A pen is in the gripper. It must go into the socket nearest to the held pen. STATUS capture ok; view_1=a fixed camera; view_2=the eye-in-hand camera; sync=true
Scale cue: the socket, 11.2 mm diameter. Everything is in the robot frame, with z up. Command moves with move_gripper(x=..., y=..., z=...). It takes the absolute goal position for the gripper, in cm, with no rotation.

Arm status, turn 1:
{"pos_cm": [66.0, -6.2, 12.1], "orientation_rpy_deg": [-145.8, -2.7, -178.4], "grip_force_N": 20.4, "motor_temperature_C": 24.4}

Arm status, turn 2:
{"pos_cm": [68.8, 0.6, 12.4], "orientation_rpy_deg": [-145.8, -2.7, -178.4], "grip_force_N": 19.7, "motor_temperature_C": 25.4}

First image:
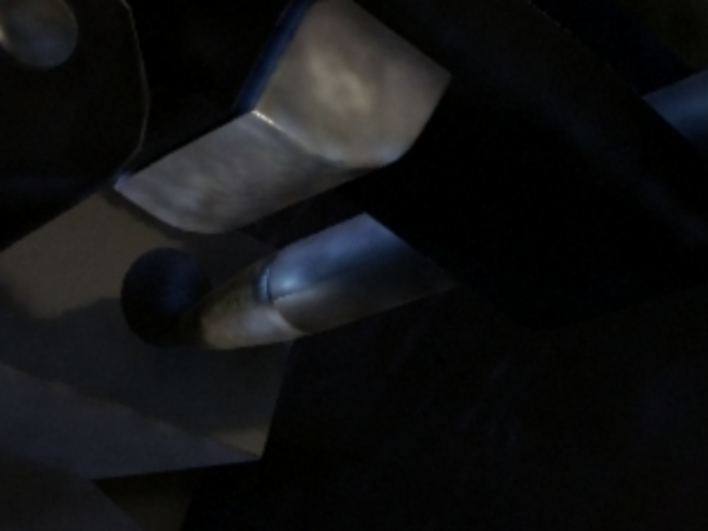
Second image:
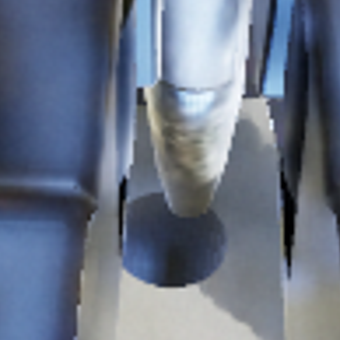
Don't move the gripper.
move_gripper(x=68.8, y=0.6, z=12.4)
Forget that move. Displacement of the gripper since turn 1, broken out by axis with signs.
[2.8, 6.8, 0.3]
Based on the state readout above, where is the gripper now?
[68.8, 0.6, 12.4]
